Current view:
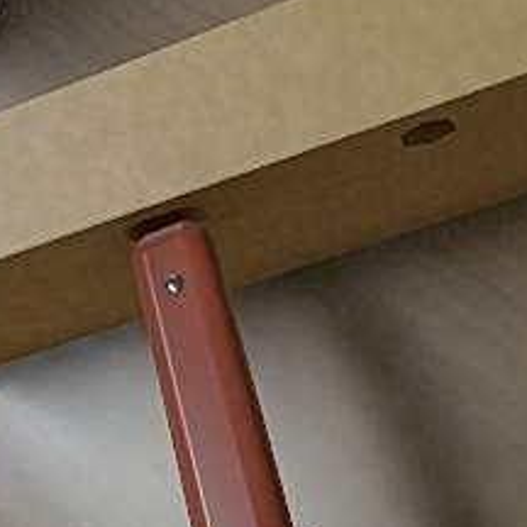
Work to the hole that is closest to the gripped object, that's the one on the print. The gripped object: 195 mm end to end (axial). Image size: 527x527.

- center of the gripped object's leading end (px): (169,232)
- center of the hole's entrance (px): (165,224)
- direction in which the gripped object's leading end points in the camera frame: [-0.20, -0.80, 0.57]
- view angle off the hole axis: 69 degrees
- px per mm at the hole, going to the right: 4.8
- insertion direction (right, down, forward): [-0.20, -0.86, 0.47]
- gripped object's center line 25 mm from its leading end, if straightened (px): (196,350)
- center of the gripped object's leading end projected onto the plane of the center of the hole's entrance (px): (165,216)
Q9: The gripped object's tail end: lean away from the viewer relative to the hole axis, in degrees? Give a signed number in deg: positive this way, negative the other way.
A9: -6
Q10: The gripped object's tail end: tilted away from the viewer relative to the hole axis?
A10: no
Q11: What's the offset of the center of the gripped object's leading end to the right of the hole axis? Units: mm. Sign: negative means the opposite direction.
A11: 0.4
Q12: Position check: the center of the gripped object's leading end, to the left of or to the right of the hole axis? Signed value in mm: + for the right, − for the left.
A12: 0.4
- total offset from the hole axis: 4.0 mm
